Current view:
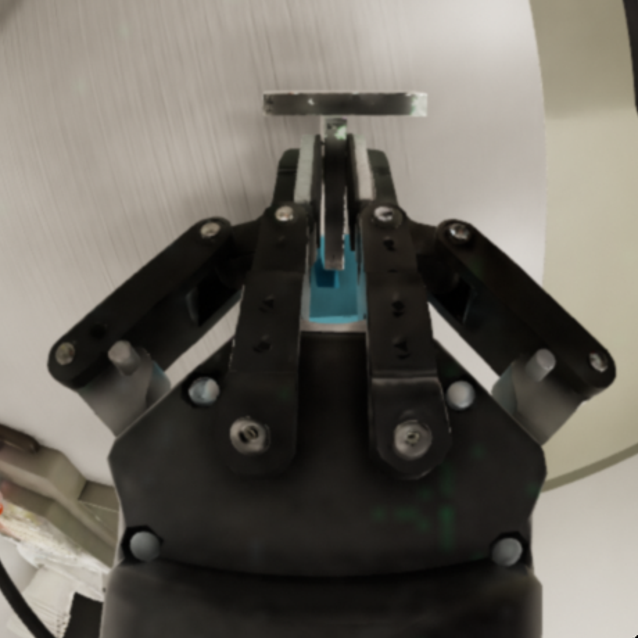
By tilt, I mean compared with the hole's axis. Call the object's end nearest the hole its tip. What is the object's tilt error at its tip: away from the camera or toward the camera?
The tip is off by 23° toward the camera.
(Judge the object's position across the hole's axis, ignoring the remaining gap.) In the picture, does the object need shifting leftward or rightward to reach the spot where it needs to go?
It needs shifting leftward.
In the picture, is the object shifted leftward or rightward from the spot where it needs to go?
It's shifted rightward.
